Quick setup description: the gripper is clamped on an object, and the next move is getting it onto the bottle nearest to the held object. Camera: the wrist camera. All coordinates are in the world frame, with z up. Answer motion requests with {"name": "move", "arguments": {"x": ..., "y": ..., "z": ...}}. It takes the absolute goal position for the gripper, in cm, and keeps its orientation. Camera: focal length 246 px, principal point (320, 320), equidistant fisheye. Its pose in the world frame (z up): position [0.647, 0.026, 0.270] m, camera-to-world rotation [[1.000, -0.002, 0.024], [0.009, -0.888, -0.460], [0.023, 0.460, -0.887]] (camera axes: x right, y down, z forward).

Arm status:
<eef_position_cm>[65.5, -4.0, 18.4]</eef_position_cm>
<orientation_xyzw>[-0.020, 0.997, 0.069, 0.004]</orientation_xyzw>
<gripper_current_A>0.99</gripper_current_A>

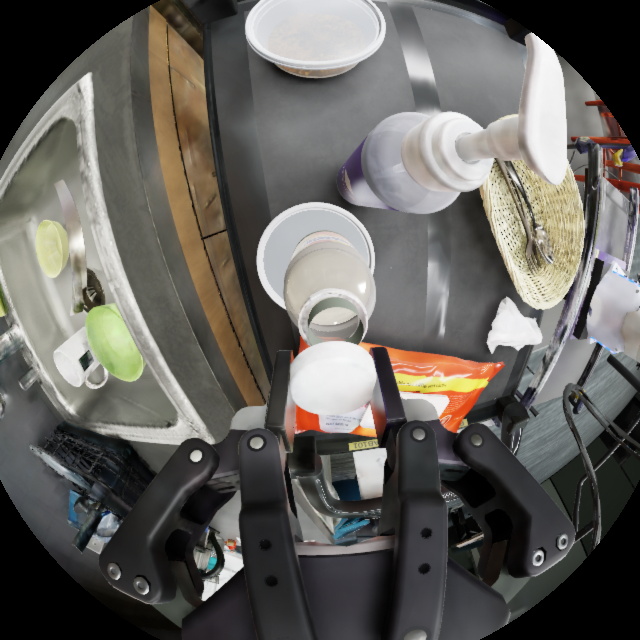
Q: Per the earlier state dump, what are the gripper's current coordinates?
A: [65.5, -4.0, 18.4]
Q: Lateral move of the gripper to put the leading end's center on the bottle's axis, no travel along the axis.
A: {"name": "move", "arguments": {"x": 65.7, "y": -3.4, "z": 18.4}}
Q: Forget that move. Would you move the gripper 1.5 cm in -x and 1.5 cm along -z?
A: {"name": "move", "arguments": {"x": 64.0, "y": -4.0, "z": 16.9}}
